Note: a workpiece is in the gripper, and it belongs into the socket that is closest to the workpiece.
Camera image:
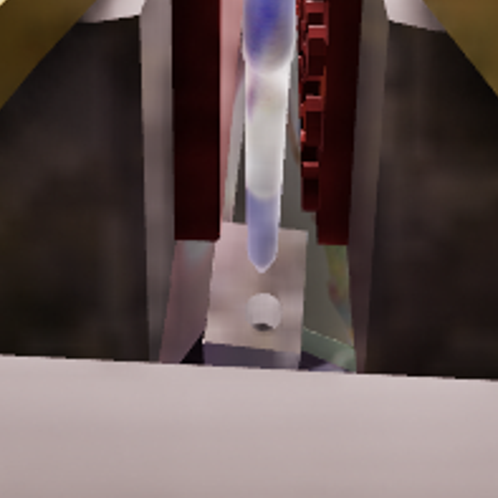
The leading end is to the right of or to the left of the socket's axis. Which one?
left

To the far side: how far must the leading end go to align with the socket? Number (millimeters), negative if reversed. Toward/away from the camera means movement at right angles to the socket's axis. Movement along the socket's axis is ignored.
3

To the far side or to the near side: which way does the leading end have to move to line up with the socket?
far side

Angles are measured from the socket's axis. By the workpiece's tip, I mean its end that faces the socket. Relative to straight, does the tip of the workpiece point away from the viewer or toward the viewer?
away

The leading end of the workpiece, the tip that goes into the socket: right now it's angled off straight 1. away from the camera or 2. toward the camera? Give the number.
1
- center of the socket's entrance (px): [263, 312]
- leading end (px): [261, 270]
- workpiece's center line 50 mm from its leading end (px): [263, 194]
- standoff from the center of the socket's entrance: 35 mm
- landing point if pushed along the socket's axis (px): [257, 323]
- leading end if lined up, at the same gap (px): [268, 258]
